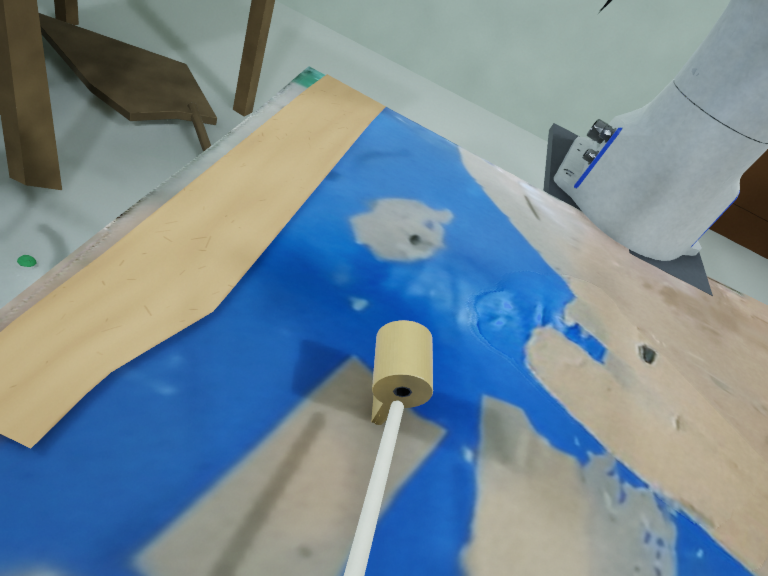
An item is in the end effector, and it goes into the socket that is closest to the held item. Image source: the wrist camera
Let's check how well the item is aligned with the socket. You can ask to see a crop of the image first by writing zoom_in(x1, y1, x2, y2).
zoom_in(340, 360, 460, 480)
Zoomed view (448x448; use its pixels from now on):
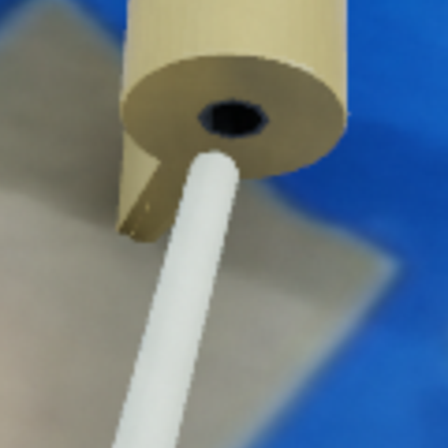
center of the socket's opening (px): (233, 119)
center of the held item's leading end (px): (216, 164)
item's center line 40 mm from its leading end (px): (154, 404)
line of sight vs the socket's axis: 57°
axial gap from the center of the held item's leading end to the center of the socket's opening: 7.2 mm
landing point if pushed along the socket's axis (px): (218, 118)

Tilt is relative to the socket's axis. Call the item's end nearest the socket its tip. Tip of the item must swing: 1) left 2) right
1

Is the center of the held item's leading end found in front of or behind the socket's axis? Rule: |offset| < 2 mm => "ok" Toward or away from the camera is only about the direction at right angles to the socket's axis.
ok

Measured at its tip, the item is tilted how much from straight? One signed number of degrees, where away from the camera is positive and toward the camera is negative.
+13°

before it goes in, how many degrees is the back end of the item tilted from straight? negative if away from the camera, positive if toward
+13°
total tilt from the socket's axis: 16°
